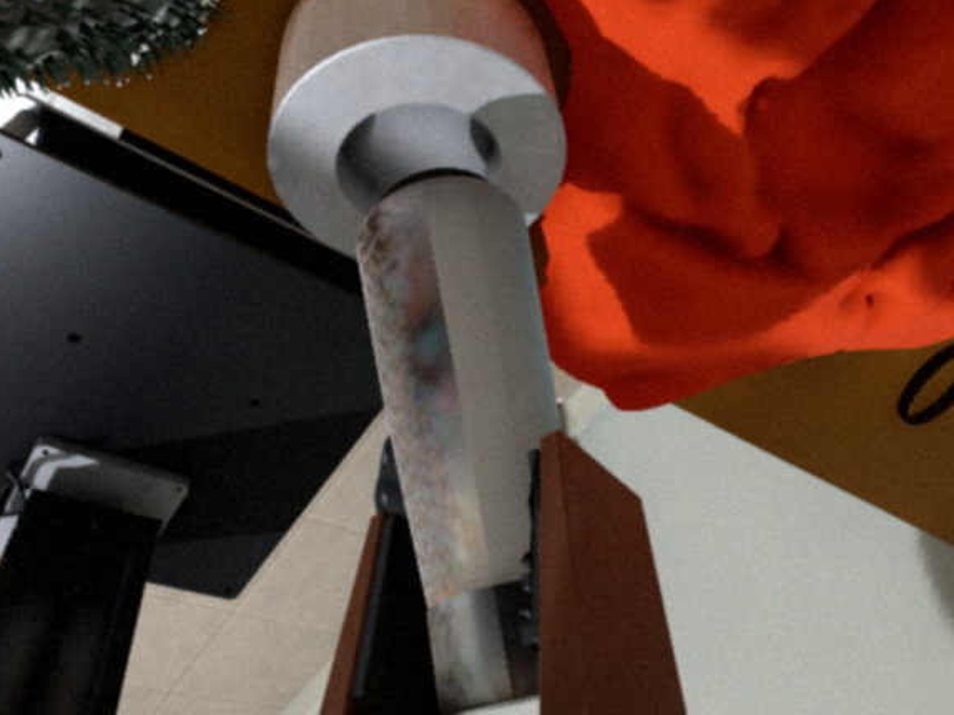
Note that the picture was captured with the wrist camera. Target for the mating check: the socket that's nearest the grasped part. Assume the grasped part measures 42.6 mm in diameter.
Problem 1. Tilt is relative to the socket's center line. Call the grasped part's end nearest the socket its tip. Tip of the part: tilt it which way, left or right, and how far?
4.9° to the right
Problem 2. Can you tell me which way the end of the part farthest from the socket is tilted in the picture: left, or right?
Right
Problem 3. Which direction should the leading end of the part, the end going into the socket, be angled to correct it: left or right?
right
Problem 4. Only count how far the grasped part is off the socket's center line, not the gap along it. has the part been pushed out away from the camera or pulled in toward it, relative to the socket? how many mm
pulled in toward the camera, 8.6 mm
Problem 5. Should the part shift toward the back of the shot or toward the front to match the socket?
Toward the back
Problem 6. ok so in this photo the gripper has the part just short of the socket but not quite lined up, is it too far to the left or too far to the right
too far to the right
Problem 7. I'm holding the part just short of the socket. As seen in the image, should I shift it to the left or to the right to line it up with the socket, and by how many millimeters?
To the left, 4.0 mm
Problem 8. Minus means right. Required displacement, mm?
4.0 mm
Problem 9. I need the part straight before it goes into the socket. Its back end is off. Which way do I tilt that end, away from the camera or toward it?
Toward the camera.
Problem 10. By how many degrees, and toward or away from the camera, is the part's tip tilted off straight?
5.7 degrees, toward the camera.
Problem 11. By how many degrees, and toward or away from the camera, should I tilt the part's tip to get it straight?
5.7 degrees, away from the camera.
